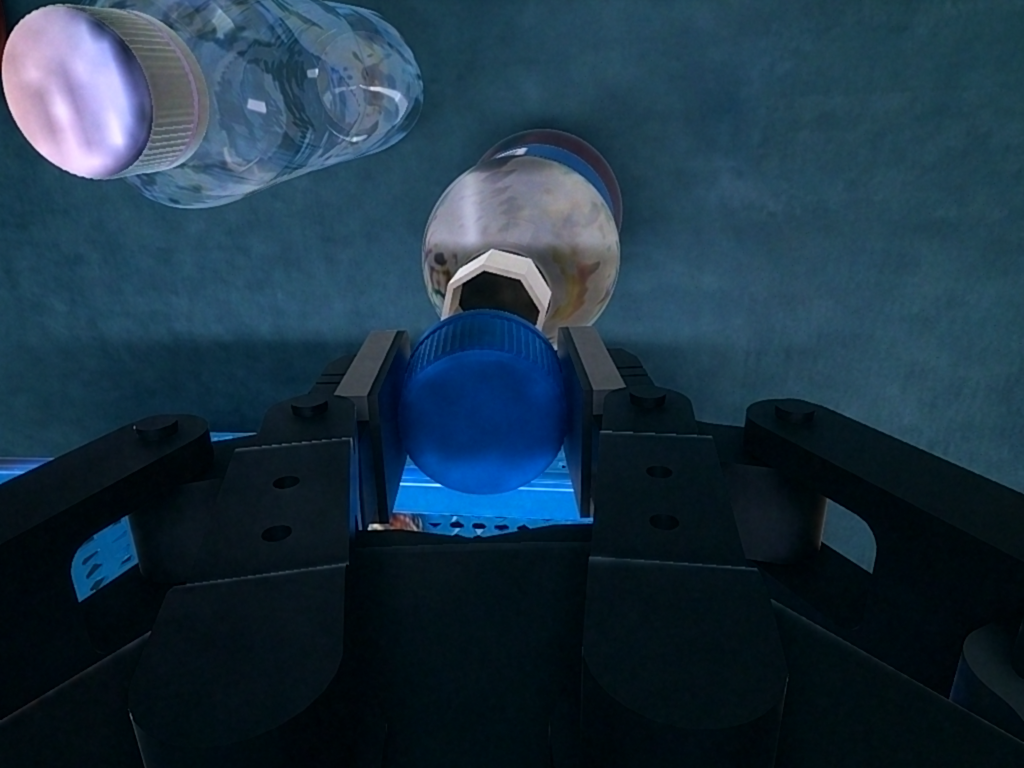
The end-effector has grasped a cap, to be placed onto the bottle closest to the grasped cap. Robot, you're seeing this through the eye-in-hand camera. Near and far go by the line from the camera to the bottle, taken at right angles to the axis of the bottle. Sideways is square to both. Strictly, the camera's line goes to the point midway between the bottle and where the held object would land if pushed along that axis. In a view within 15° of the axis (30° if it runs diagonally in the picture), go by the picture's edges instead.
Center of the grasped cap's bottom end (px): [484, 382]
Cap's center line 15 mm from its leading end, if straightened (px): [470, 416]
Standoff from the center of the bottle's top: 30.3 mm
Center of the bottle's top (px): [492, 317]
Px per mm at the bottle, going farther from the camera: 4.0
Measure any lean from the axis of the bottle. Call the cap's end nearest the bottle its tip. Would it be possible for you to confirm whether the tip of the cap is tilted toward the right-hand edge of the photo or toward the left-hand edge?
It is tilted toward the left-hand edge.
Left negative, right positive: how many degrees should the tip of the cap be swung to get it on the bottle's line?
8.3°
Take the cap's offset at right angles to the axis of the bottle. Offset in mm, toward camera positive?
-2.1 mm
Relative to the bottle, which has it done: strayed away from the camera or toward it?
away
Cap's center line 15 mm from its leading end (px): [483, 419]
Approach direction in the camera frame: [0.12, -0.40, 0.91]
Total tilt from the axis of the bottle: 8.4°
